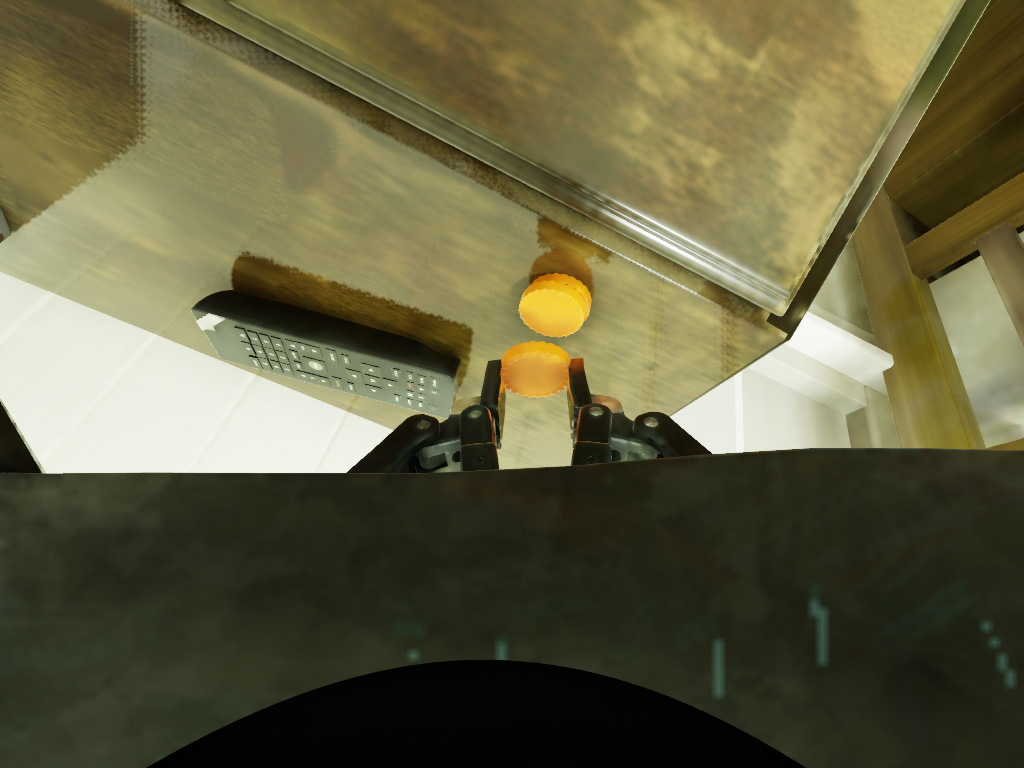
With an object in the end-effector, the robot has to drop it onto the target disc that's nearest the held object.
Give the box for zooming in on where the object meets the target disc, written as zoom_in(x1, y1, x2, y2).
zoom_in(480, 240, 630, 390)
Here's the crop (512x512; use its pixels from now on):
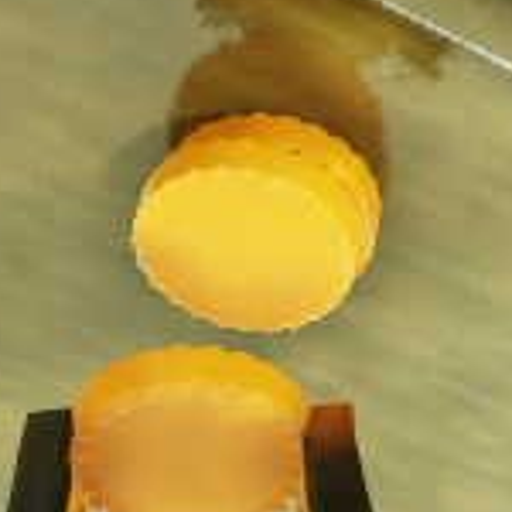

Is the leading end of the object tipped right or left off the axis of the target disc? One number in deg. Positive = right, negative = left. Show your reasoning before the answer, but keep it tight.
Leading end at (190, 426)
10 mm back along its center line: (190, 486)
If it were straight, that would be at (173, 486)
The difference has a component of 16.3 px right
At about 7.87 px/mm, that's 16.3 / 7.87 = 2.1 mm
Its rear end leans asin(2.1 / 10) = 12° that way, so its leading end points left
So: -12

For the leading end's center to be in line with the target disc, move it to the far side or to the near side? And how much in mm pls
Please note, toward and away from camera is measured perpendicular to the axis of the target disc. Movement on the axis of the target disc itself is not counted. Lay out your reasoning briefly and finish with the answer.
Leading end at (190, 426), target disc at (241, 256)
Gap along the axis ≈ 30.6 mm
Pushed straight on, it lands at (237, 260)
Its miss has a component of 4.8 px to the far side
Scale that way ≈ 4.93 px/mm
Offset = 4.8 / 4.93 = 1.0 mm
So: near side, 1.0 mm
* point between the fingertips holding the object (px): (191, 467)
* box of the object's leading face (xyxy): [69, 342, 313, 500]
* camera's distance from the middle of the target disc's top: 22.9 cm
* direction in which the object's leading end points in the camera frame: [0.03, -0.79, 0.61]
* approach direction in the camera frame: [0.24, -0.79, 0.56]
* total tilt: 13°
